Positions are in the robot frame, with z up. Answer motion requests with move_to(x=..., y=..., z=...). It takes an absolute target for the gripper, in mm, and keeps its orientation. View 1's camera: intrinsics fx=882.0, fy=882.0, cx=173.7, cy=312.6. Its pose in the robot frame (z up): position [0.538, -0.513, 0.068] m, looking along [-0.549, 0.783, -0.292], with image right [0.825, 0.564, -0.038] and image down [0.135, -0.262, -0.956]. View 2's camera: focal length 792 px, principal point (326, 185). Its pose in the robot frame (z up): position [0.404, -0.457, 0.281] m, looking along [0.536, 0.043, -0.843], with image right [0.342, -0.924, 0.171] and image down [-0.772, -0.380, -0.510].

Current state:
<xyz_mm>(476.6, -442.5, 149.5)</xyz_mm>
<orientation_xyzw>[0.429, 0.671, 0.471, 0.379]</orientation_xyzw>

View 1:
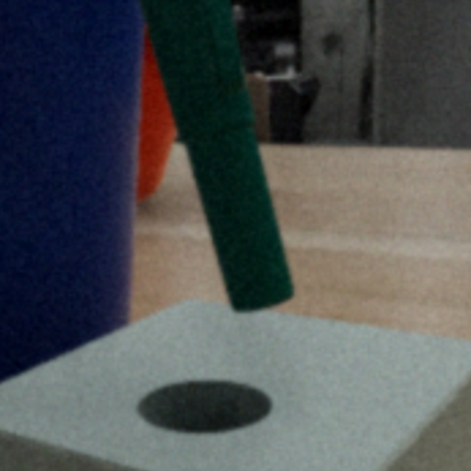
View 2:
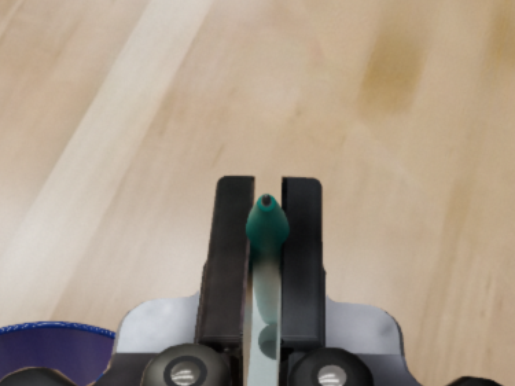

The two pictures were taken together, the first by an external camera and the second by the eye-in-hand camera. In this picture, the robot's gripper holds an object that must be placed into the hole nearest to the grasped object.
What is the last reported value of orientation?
[0.429, 0.671, 0.471, 0.379]

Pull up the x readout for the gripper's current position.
476.6

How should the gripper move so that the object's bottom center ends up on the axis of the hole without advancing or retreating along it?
move_to(x=472.9, y=-447.4, z=149.5)
